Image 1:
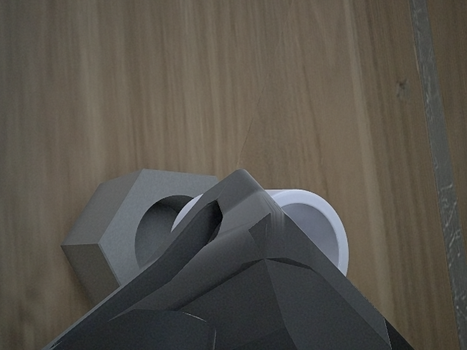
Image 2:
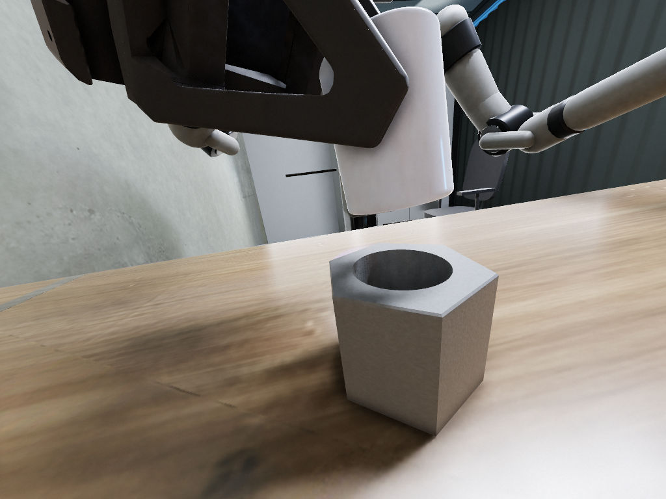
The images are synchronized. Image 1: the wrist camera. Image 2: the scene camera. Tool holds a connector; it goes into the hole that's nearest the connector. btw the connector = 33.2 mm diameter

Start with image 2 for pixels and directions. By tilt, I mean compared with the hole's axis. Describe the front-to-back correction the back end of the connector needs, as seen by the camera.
Leaning toward the camera
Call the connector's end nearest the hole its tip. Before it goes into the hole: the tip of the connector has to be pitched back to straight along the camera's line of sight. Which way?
Away from the lens
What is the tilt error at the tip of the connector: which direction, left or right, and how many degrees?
Right, 7.1°
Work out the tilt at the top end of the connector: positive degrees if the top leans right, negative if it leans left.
-7.1°
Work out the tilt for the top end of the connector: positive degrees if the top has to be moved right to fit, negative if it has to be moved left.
+7.1°
